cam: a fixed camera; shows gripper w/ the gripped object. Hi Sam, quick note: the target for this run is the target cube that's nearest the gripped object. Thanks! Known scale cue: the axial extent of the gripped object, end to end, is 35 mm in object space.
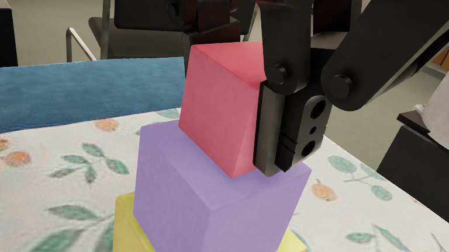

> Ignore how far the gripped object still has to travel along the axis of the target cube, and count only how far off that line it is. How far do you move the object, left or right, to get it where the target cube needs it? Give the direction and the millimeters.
3.4 mm left
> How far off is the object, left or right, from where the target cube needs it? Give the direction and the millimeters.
3.4 mm right
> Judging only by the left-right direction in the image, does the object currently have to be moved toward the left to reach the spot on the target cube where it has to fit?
Yes
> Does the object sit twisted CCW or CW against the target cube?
It sits twisted 2° CCW.
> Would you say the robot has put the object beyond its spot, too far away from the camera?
Yes
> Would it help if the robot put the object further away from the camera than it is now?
No
